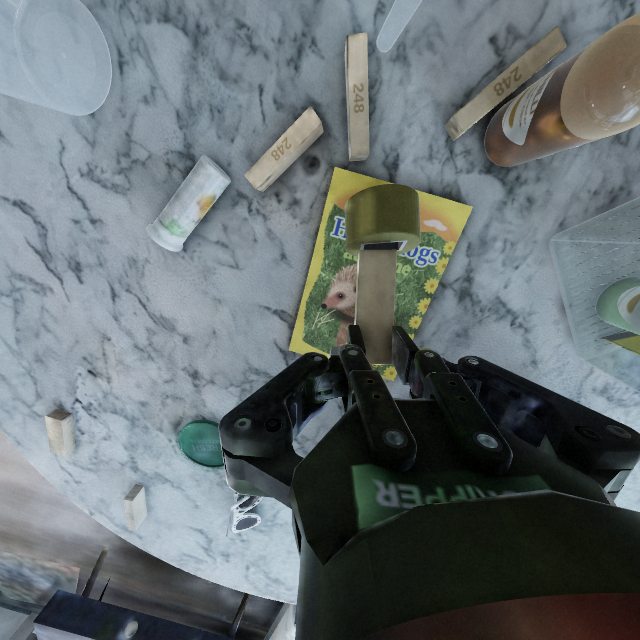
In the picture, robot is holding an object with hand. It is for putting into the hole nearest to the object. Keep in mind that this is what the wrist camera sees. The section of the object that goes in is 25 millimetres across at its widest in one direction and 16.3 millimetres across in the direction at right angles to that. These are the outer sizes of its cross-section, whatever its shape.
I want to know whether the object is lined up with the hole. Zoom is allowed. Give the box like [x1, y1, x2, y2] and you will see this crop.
[270, 190, 470, 390]
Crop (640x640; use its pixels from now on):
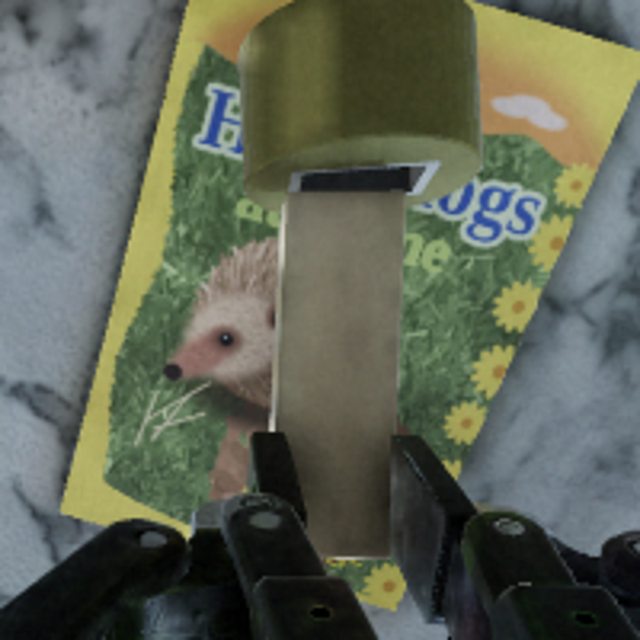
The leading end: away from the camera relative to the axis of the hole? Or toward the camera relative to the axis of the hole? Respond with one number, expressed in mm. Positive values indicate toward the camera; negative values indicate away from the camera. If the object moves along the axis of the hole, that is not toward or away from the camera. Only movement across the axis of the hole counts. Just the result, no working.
+6.8
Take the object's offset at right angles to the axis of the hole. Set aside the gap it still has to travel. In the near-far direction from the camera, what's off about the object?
It's too near the camera.
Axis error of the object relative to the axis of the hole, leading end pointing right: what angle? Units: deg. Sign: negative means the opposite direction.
+3
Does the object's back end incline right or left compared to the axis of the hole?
Left
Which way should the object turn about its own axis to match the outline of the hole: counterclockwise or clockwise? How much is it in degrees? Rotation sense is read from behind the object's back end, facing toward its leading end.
3° counterclockwise
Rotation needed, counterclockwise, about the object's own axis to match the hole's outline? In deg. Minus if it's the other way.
+3
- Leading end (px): (340, 201)
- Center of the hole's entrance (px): (359, 183)
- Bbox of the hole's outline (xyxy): [297, 164, 428, 199]
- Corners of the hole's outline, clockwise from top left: (302, 172), (428, 164), (411, 192), (297, 199)
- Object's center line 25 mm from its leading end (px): (338, 315)
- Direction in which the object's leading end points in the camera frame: [0.03, -1.00, 0.05]
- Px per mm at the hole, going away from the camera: 1.5
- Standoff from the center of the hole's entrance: 6.0 mm
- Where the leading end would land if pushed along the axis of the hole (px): (339, 174)
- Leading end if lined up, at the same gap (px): (360, 209)
